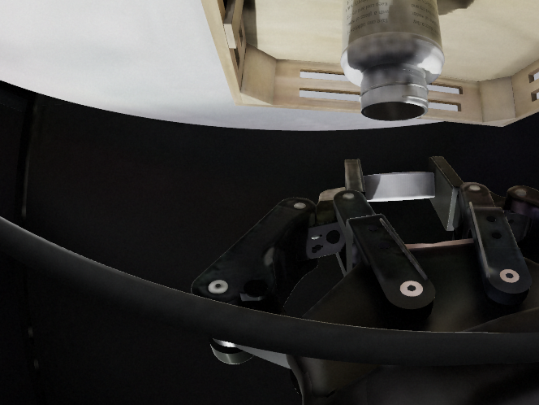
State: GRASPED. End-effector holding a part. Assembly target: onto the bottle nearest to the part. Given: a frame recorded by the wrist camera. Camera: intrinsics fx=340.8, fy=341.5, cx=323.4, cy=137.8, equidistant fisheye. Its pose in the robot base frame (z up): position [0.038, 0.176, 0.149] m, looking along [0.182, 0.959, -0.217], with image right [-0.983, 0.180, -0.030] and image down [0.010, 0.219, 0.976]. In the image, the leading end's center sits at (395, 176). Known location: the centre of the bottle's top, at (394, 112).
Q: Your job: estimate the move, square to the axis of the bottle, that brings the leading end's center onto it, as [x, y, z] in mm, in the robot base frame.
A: [-0.1, -2.1, 0.0]
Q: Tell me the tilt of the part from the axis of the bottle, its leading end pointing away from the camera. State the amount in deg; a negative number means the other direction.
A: -1
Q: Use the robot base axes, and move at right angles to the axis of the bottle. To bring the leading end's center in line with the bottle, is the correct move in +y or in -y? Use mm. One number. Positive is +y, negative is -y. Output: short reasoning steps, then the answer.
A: Move right ≈ 0.1 mm, along [-1.00, -0.03, 0.00]
Move away from the camera ≈ -2.1 mm, along [-0.03, 1.00, 0.00]
y: 0.1 × -0.03 + -2.1 × 1.0 = -2.1 mm
Answer: -2.1
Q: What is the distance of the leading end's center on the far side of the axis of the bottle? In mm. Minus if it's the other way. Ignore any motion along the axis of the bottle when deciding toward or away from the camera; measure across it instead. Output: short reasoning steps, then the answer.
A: Leading end at (395, 176), bottle at (394, 112)
Gap along the axis ≈ 32.8 mm
Pushed straight on, it lands at (394, 113)
Its miss has a component of 1.2 px away from the camera
Scale that way ≈ 0.56 px/mm
Offset = 1.2 / 0.56 = 2.1 mm
Answer: 2.1
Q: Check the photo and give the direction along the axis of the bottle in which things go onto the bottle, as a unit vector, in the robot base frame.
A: [0.00, 0.00, -1.00]
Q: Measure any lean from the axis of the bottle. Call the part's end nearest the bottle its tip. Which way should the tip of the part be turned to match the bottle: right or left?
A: Right
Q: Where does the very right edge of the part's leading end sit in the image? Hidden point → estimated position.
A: (434, 174)
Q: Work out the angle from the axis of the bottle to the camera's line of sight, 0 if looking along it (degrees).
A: 73 degrees
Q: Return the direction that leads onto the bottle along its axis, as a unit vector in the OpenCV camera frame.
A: [0.03, -0.98, 0.22]
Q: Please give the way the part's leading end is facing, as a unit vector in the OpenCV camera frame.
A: [-0.03, -0.98, 0.21]
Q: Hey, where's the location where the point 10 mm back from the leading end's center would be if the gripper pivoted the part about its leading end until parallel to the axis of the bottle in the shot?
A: (395, 196)
